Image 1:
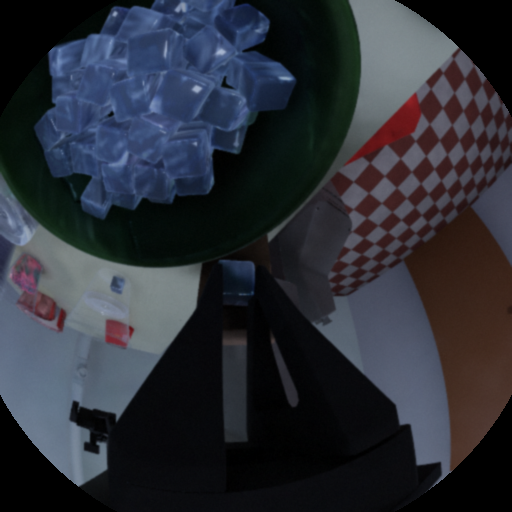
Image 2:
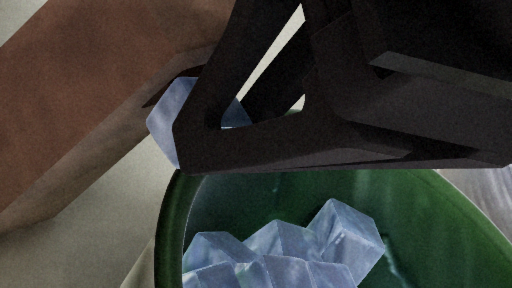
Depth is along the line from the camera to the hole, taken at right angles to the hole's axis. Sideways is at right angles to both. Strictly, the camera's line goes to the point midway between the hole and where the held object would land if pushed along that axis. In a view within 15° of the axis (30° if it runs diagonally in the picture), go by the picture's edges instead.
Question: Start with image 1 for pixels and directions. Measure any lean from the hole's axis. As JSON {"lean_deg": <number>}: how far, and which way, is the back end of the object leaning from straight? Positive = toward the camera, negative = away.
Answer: {"lean_deg": 13}

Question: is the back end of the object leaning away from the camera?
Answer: no

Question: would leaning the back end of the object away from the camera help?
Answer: yes

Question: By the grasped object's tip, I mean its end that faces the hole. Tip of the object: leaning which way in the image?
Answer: Left

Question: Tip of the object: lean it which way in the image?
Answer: Right

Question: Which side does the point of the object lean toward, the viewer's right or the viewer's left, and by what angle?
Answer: The viewer's left, 9°

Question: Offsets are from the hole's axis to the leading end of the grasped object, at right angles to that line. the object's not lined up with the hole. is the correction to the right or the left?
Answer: to the left

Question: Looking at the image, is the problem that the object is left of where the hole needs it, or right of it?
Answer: It's right of it.

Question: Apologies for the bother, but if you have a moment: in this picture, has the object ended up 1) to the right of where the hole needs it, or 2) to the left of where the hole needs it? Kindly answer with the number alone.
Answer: 1
